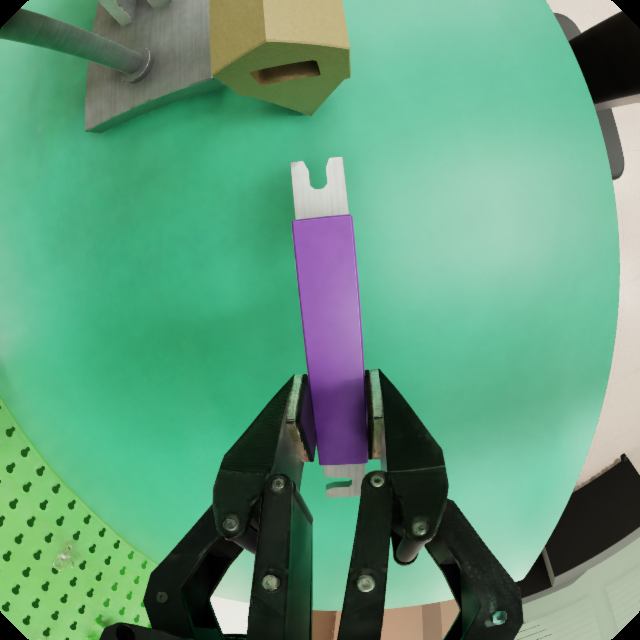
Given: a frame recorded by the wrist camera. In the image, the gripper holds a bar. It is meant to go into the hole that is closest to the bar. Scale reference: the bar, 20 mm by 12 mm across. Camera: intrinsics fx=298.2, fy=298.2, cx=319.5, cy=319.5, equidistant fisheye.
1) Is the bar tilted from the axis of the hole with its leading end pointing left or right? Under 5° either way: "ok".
ok
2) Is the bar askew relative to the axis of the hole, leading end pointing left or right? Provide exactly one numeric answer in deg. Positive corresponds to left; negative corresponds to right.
0
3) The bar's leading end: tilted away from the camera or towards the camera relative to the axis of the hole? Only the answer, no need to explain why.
away
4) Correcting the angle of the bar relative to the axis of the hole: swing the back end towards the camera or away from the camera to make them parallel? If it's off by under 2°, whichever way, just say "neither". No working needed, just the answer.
away
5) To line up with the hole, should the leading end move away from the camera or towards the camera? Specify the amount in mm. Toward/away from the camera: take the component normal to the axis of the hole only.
towards, 5 mm
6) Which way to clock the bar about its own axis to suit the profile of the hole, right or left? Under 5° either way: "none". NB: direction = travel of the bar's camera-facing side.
none
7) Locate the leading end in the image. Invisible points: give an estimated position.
[316, 160]
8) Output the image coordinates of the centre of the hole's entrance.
[286, 73]
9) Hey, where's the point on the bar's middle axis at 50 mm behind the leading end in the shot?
[330, 302]
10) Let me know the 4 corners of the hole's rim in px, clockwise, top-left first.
[248, 72], [316, 59], [321, 75], [260, 85]
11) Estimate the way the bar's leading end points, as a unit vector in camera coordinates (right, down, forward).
[-0.10, -0.97, -0.20]
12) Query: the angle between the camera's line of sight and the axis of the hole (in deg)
65°
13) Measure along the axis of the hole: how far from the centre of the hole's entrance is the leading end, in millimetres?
33 mm
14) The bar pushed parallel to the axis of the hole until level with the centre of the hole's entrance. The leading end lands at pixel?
[307, 75]
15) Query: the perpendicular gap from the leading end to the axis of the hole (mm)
8 mm
